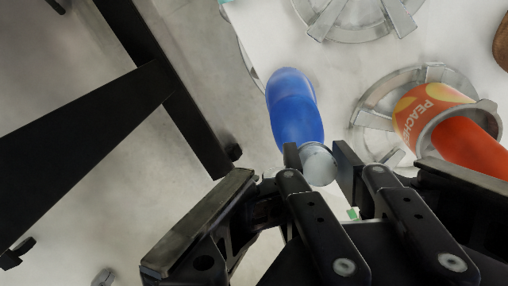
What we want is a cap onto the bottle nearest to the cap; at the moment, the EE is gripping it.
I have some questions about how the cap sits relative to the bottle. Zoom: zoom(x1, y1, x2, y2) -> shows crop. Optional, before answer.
zoom(240, 100, 380, 240)
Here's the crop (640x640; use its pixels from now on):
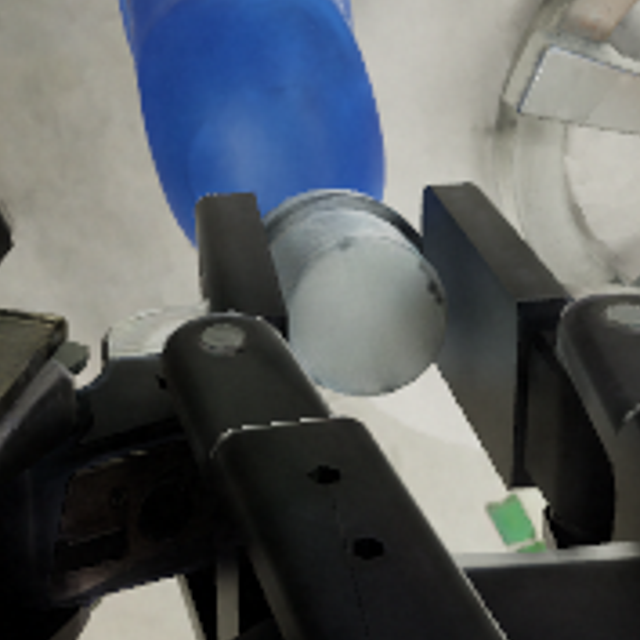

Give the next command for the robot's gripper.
Swing the cap's rear end 7° left and 19° farther from the camera, pivoting on its leading end. Shift the cap 4 mm left and 6 mm farther from the camera. Then guide it straight on.

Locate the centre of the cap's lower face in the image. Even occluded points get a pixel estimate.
(328, 283)

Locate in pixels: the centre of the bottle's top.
(280, 203)

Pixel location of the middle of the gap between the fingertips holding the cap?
(336, 259)

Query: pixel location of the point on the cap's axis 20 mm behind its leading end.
(359, 311)

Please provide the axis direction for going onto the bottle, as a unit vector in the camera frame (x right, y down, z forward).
[0.05, -0.43, 0.90]

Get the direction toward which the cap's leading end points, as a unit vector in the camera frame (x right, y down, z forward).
[0.01, -0.10, 0.99]

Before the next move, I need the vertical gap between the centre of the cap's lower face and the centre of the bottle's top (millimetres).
38 mm

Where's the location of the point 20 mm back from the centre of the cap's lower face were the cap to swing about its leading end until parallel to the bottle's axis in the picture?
(350, 365)

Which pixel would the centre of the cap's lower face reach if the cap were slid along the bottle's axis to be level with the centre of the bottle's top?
(297, 166)
